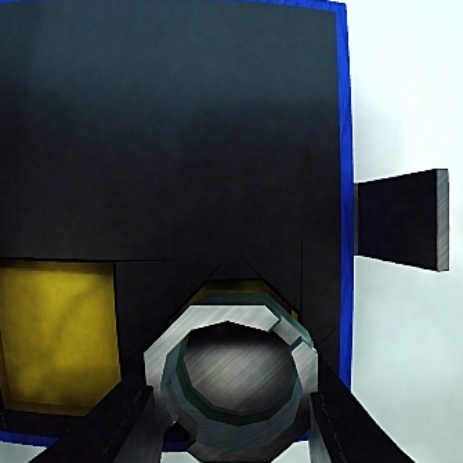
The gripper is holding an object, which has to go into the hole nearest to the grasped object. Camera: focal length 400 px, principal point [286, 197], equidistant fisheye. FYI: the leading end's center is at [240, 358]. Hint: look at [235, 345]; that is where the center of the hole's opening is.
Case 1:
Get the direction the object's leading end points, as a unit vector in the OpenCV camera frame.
[-0.03, 0.14, 0.99]
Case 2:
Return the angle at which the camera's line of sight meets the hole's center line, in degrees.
20
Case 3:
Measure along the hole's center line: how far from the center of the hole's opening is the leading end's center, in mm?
11.8 mm
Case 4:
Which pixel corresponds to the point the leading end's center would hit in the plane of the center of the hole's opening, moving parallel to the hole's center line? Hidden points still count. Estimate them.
[235, 346]
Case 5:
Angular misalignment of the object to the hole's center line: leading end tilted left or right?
right
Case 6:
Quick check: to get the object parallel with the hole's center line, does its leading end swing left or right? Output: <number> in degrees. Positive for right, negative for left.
-10
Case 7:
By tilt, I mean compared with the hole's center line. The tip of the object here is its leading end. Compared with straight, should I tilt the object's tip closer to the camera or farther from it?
Closer to the camera.
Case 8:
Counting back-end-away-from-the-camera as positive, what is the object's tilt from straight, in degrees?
-9 degrees
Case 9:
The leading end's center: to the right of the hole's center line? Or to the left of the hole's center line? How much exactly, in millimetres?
0.4 mm left
